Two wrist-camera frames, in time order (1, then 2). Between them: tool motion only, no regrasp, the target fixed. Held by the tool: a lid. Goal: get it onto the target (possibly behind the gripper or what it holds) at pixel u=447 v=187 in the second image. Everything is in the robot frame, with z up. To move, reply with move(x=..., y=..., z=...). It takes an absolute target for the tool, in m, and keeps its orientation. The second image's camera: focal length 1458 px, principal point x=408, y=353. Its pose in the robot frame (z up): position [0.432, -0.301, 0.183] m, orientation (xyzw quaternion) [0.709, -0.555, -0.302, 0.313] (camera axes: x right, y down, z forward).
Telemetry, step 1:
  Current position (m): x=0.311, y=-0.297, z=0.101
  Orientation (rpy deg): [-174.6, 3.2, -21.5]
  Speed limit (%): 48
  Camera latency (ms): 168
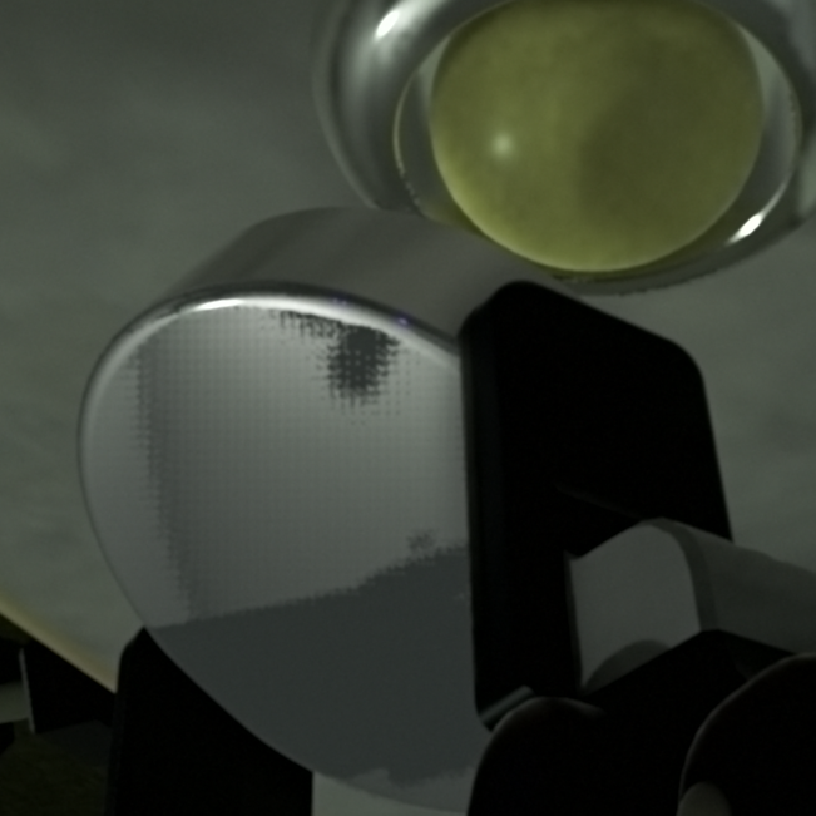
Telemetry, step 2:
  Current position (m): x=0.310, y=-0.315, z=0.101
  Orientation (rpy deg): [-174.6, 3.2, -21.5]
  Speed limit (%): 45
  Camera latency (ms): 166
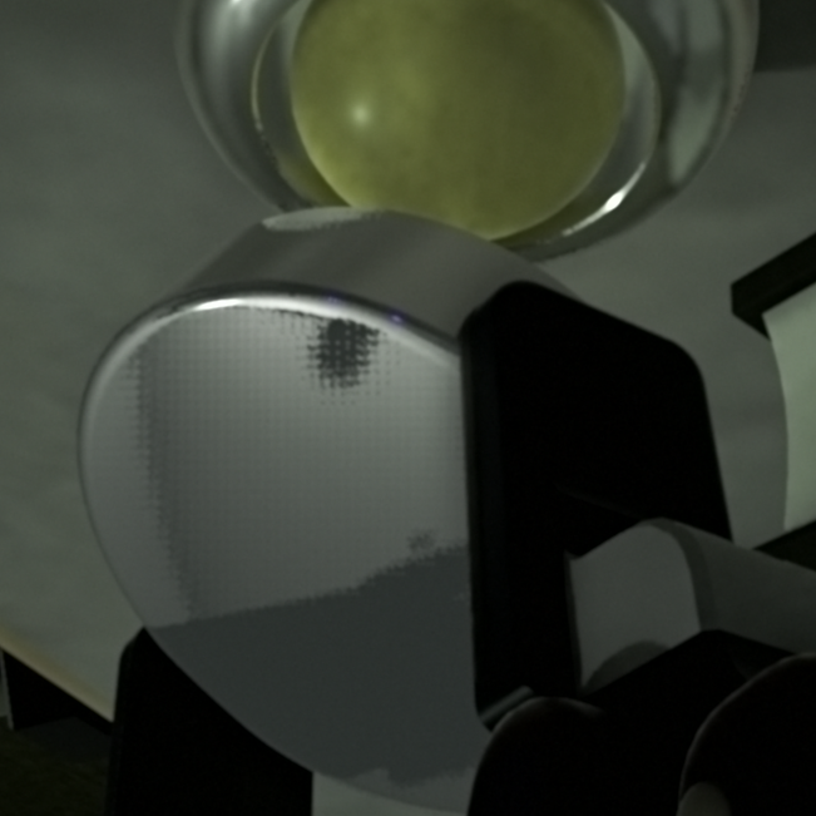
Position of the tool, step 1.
x=0.311, y=-0.297, z=0.101
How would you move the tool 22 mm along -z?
move(x=0.310, y=-0.315, z=0.079)
